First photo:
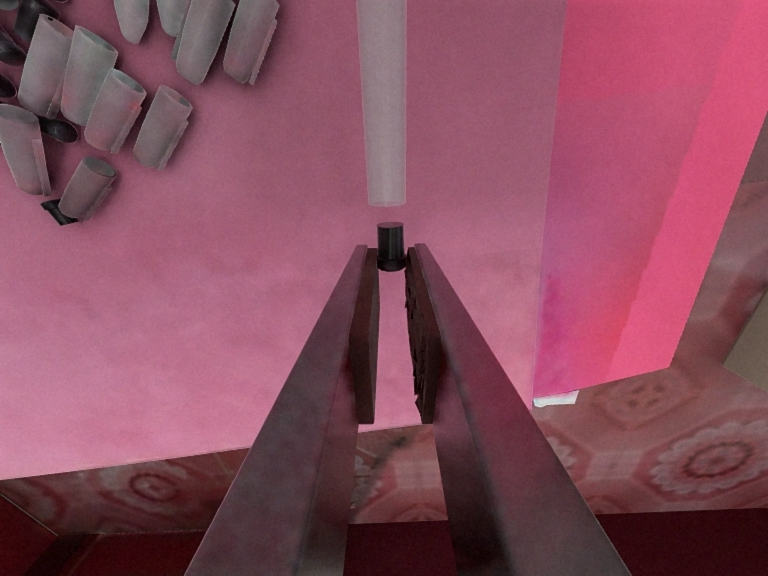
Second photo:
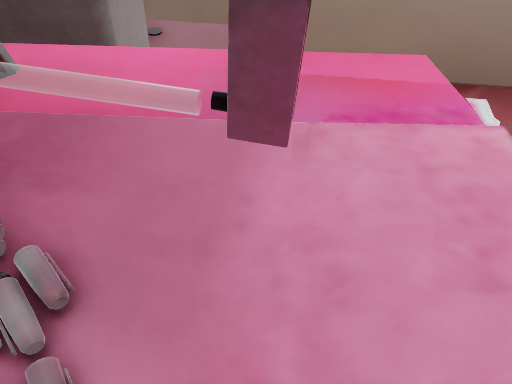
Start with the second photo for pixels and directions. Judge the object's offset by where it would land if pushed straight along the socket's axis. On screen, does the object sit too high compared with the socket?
Yes
